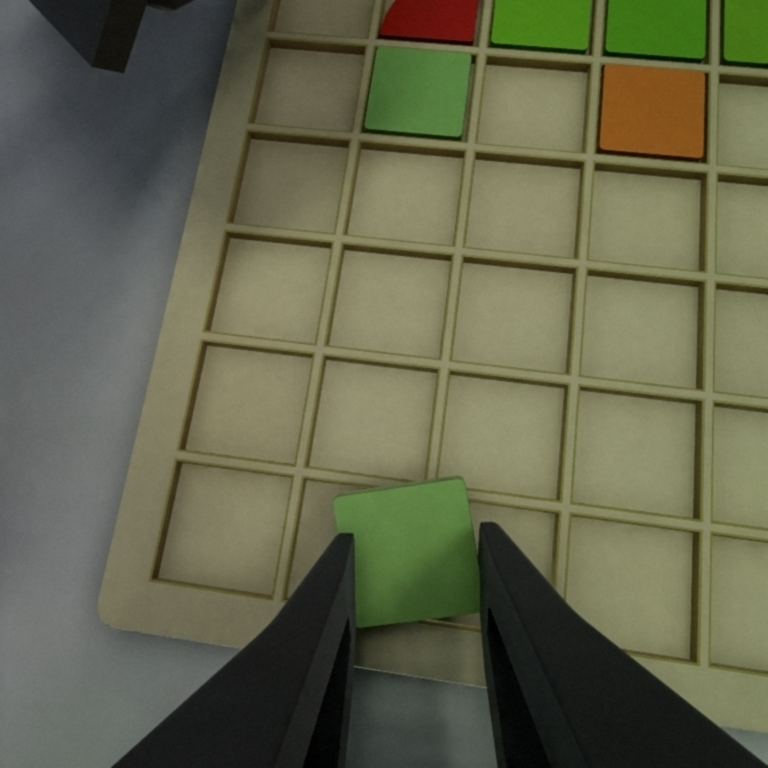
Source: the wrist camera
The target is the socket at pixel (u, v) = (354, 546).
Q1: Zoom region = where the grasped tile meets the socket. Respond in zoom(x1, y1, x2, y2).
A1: zoom(160, 310, 570, 720)
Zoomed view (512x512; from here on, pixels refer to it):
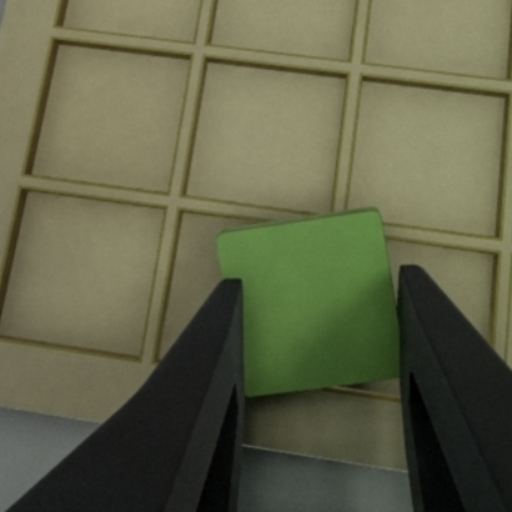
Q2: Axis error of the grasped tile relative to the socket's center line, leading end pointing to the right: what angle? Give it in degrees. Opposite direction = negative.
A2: 3.3
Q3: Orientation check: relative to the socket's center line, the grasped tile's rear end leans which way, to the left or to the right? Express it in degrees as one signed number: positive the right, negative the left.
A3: -3.3
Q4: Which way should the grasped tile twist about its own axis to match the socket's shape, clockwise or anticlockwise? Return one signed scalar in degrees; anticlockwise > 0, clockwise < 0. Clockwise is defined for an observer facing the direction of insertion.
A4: -16.3
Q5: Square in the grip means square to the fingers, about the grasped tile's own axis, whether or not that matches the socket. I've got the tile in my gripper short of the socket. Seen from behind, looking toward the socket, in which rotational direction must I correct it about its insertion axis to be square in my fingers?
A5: Clockwise
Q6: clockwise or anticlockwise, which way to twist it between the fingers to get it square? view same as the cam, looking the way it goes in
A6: clockwise
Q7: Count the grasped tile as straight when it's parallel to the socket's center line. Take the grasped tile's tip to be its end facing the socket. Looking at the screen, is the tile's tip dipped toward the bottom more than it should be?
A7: No
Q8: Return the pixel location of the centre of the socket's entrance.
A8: (242, 295)
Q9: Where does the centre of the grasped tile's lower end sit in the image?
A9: (311, 297)
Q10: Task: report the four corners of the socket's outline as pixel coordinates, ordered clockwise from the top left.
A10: (179, 209), (328, 230), (309, 385), (154, 361)
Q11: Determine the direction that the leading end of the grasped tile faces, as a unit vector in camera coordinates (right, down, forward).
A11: [0.11, -0.02, 0.99]
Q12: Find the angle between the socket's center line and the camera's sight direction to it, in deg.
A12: 5.7
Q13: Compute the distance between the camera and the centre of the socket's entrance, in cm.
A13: 13.7 cm
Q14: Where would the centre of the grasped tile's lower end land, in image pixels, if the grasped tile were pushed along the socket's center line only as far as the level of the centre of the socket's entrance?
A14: (312, 295)
